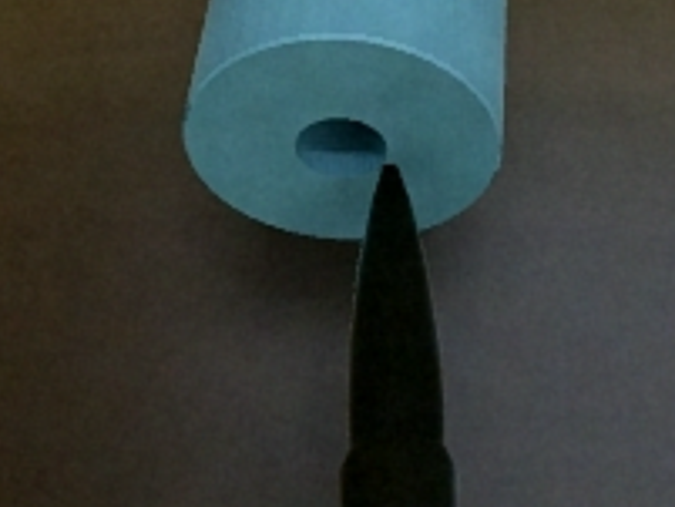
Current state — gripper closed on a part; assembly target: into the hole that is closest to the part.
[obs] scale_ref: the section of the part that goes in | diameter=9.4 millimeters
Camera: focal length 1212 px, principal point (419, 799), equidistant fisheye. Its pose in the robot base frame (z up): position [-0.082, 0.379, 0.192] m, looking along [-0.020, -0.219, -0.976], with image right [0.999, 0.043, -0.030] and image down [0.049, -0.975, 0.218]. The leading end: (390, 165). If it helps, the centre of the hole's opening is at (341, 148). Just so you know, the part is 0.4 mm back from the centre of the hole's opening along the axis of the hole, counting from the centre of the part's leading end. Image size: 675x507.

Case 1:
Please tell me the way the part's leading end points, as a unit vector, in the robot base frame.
[-0.08, 0.92, -0.38]
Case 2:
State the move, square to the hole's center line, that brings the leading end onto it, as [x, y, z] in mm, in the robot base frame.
[-5.4, 0.9, 2.1]
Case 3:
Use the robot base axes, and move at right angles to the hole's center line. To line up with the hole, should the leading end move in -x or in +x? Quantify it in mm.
-x, 5 mm
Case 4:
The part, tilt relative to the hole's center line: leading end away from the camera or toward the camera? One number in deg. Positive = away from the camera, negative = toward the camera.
-1
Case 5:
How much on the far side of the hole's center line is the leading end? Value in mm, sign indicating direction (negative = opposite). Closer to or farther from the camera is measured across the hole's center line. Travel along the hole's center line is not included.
2
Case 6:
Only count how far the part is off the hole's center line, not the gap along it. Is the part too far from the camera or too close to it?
Too far from the camera, by 2 mm.
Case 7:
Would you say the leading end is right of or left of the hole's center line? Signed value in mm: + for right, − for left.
6
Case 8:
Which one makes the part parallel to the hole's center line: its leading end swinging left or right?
Right
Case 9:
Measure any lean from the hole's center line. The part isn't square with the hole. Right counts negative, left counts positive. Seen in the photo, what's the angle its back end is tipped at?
-5°
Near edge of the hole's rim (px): (343, 118)
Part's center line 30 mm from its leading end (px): (395, 388)
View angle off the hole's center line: 49°
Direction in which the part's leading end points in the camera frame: [-0.03, -0.99, 0.17]
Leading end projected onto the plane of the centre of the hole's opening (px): (390, 162)
